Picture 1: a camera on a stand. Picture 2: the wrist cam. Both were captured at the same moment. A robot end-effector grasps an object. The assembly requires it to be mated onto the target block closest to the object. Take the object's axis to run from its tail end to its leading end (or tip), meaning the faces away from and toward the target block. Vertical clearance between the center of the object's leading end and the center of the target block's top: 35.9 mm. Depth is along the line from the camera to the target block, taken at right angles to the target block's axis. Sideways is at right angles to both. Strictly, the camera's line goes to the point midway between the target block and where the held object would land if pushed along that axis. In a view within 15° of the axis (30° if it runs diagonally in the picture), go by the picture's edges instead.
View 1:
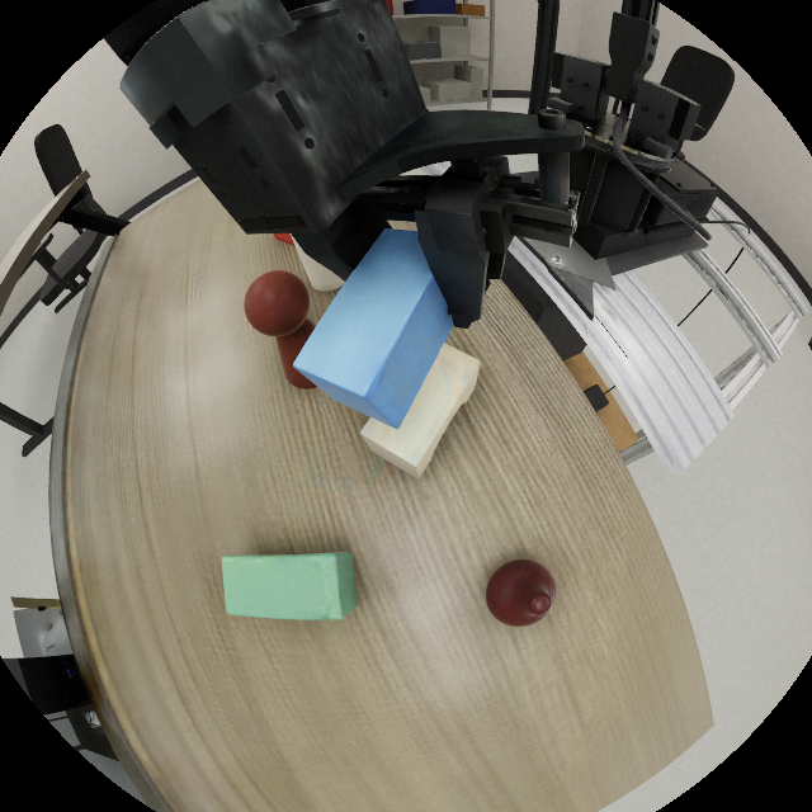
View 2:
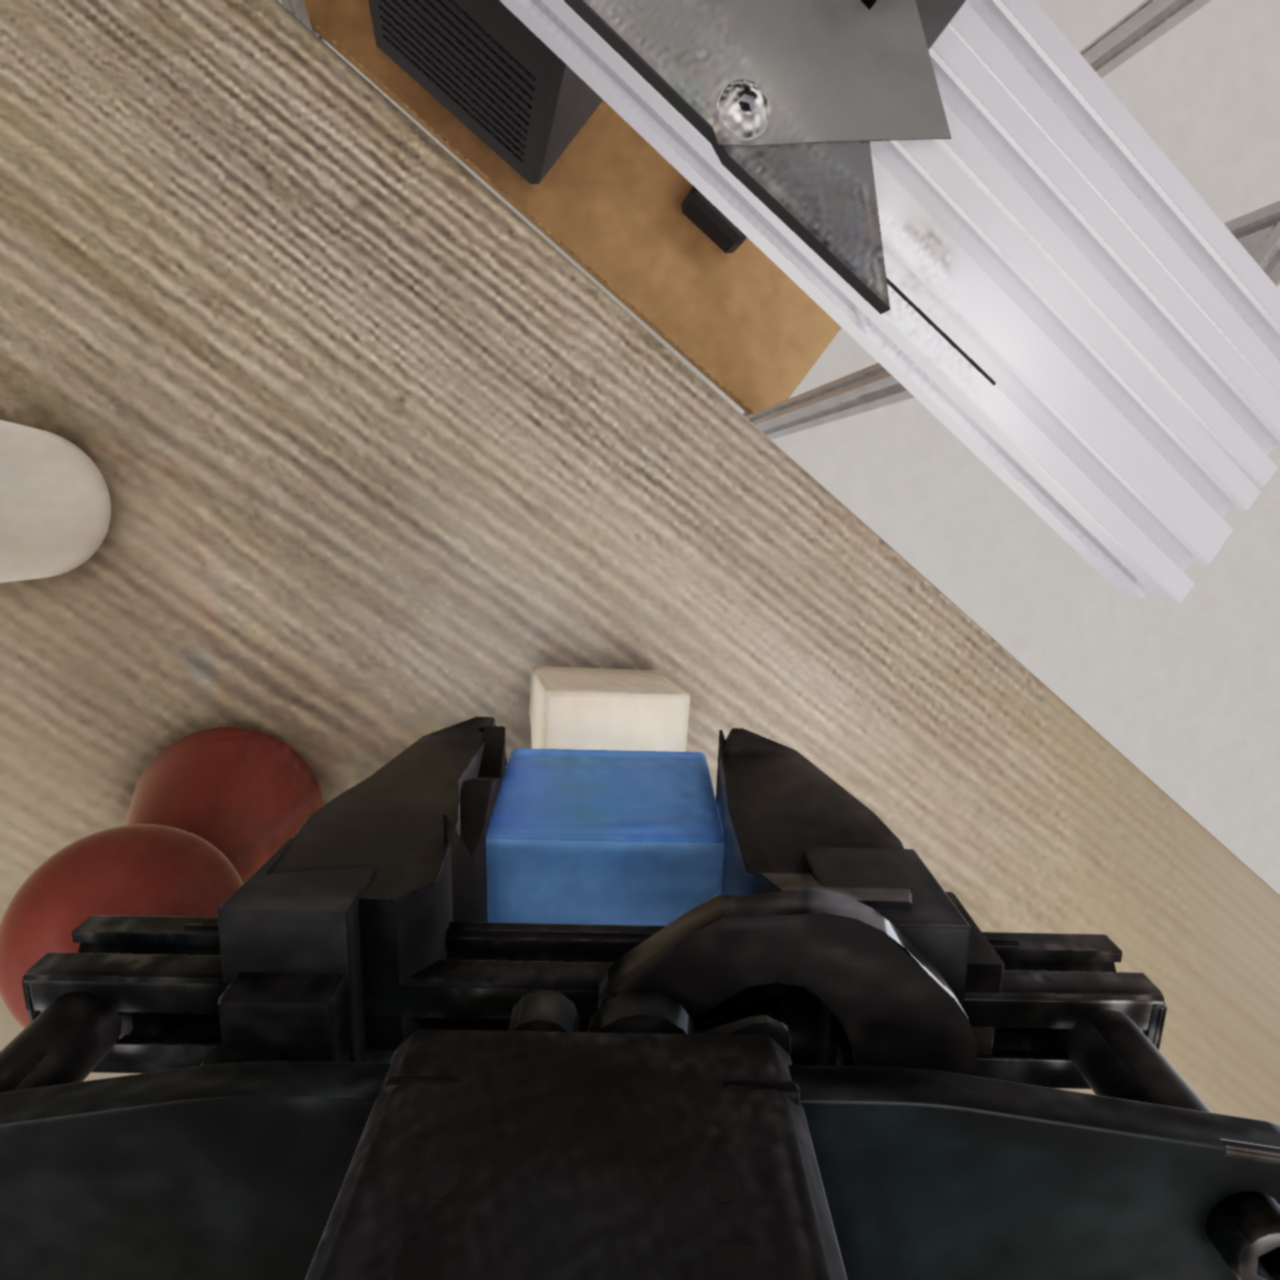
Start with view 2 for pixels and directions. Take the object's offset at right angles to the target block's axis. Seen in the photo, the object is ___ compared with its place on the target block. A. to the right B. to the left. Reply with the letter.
B

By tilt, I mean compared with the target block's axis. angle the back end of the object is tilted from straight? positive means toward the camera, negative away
-3°

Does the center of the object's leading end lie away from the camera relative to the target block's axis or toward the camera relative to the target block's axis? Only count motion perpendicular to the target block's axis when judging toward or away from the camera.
Toward

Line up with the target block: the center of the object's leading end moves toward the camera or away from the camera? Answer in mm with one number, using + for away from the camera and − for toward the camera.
3.0

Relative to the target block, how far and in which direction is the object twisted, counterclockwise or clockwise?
It's twisted 3° counterclockwise.

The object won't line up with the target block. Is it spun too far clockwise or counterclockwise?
It's spun 3° too far counterclockwise.
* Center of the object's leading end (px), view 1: (403, 343)
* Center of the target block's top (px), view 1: (423, 394)
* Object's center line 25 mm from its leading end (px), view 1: (377, 301)
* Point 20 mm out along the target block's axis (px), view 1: (421, 373)
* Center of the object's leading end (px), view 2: (605, 921)
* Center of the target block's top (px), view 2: (609, 838)
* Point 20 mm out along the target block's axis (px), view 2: (629, 878)
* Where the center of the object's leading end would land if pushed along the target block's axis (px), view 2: (575, 838)
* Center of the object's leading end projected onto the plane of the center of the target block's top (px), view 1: (410, 387)
